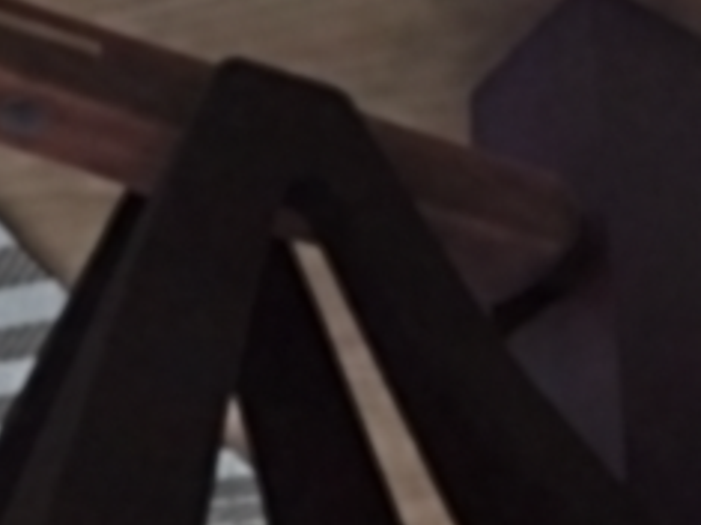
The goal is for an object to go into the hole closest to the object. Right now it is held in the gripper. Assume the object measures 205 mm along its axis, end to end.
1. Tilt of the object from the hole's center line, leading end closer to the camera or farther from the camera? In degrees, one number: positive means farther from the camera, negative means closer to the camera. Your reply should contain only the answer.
4

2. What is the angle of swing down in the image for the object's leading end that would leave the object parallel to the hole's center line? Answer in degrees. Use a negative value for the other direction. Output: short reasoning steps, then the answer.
Leading end at (548, 246)
50 mm back along its center line: (149, 117)
If it were straight, that would be at (157, 76)
The difference has a component of 40.1 px down in the image
At about 9.79 px/mm, that's 40.1 / 9.79 = 4.1 mm
Its back end leans asin(4.1 / 50) = 5° that way, so its leading end points up in the image
Answer: 5

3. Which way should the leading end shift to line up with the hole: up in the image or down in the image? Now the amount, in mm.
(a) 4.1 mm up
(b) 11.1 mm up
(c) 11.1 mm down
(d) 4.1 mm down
d

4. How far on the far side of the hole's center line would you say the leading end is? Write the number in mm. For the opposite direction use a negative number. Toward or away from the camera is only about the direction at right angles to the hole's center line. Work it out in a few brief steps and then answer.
Leading end at (548, 246), hole at (533, 278)
Gap along the axis ≈ 1.8 mm
Pushed straight in, it lands at (560, 251)
Its miss has a component of 14.2 px closer to the camera
Scale that way ≈ 4.23 px/mm
Offset = 14.2 / 4.23 = 3.4 mm
Answer: -3.4

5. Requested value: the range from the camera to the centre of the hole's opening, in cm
15.9 cm

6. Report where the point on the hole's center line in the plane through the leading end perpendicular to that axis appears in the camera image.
(521, 273)
